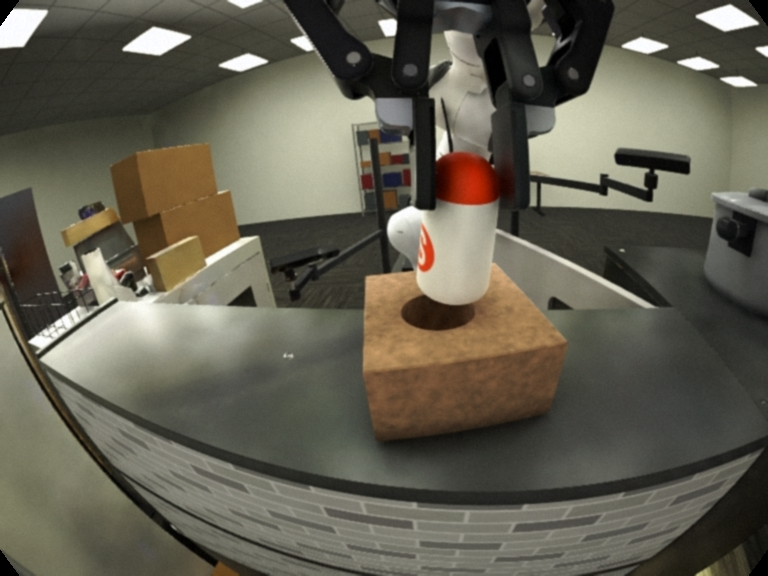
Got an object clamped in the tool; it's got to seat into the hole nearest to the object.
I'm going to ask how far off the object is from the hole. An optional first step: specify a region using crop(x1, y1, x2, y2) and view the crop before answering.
crop(320, 140, 590, 410)
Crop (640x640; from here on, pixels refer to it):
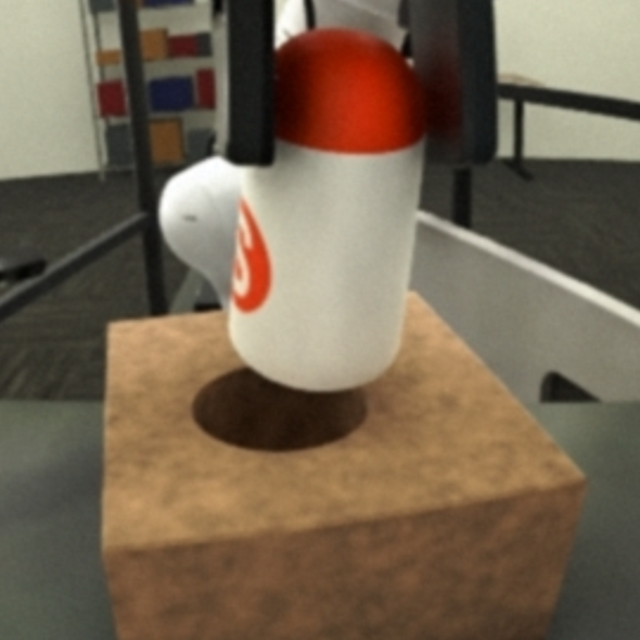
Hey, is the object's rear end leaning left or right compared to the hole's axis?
Right
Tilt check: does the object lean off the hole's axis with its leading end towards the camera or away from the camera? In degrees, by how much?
Away, 14°
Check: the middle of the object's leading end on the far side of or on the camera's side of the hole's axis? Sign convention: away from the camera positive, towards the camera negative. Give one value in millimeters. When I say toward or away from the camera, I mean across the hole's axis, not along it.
8.2
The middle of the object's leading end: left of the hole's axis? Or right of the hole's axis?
Right
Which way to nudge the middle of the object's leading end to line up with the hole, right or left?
Left
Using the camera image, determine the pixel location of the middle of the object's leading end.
(313, 339)
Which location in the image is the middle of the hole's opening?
(280, 402)
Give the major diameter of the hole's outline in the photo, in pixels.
178 px
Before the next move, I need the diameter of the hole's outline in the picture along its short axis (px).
89 px
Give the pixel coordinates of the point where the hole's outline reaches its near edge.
(278, 452)
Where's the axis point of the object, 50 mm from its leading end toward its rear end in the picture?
(339, 96)
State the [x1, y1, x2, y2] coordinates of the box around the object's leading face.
[231, 291, 395, 396]
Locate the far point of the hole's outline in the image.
(281, 362)
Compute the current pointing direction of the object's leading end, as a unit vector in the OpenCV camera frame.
[0.03, 0.77, 0.64]
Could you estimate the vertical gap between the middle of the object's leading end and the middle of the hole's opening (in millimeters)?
9.4 mm
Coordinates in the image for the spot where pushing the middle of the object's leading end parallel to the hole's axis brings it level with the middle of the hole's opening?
(313, 382)
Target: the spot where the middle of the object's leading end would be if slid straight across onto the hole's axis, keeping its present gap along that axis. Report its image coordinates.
(279, 358)
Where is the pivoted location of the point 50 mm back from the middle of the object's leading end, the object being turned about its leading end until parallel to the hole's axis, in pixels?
(304, 79)
